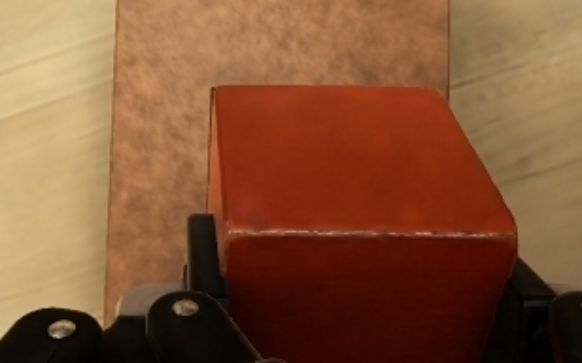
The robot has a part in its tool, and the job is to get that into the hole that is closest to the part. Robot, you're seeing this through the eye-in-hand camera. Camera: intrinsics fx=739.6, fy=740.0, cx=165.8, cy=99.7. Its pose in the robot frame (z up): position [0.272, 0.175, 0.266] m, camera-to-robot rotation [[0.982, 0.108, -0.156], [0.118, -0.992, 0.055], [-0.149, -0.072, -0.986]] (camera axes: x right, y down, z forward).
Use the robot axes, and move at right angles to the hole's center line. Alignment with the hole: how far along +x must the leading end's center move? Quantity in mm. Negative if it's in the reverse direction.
-4
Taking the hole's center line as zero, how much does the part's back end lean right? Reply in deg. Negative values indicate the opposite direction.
6
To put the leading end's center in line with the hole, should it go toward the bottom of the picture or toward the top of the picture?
Down
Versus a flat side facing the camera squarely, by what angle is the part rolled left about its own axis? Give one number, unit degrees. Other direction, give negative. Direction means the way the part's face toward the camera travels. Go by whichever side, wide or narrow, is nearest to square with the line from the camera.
-18
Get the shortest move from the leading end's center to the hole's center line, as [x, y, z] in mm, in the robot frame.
[-3.6, -1.8, 0.0]
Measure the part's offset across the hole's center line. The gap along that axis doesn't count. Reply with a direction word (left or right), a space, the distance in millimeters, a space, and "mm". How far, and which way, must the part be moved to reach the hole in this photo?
left 4 mm
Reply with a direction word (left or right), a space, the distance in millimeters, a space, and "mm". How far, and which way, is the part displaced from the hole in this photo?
right 4 mm
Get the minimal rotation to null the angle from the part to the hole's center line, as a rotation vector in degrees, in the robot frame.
[-35, -11, 0]
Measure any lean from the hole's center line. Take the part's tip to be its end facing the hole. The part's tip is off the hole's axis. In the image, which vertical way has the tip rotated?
Up
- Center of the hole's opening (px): (293, 173)
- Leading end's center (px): (313, 172)
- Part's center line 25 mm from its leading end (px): (331, 243)
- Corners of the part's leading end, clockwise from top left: (212, 82), (438, 84), (400, 251), (205, 248)
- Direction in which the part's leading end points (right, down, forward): [0.01, -0.52, 0.85]
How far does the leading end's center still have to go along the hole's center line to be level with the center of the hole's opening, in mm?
Unclear when looking along the axis: roughly 24 to 47 mm. A look from the side would help.
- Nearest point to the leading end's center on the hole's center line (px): (297, 178)
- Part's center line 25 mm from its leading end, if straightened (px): (318, 175)
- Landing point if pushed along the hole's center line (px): (306, 169)
